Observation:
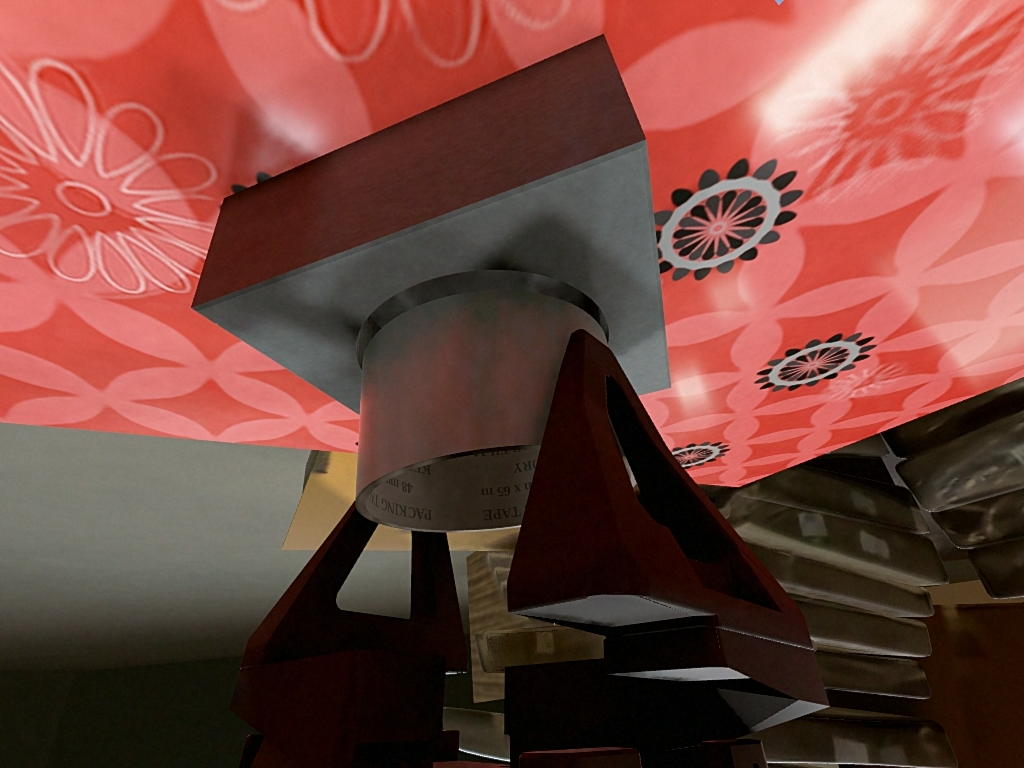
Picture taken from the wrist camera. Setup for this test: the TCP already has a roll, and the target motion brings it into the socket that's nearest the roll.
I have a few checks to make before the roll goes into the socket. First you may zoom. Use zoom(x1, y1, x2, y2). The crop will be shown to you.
zoom(220, 110, 670, 560)
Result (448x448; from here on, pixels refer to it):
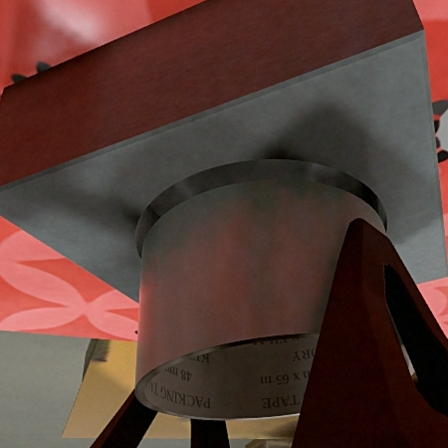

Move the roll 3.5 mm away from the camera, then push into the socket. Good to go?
No. That move goes the wrong way. Move the roll 3.5 mm toward the camera. Then guide it straight in.
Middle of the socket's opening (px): [264, 246]
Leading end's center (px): [266, 259]
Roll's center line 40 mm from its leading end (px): [278, 370]
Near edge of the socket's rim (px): [256, 159]
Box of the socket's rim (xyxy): [136, 159, 387, 301]
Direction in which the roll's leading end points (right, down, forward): [-0.11, -0.87, 0.49]
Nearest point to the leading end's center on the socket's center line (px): [265, 253]
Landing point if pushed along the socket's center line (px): [266, 252]
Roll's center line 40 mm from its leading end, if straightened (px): [276, 370]
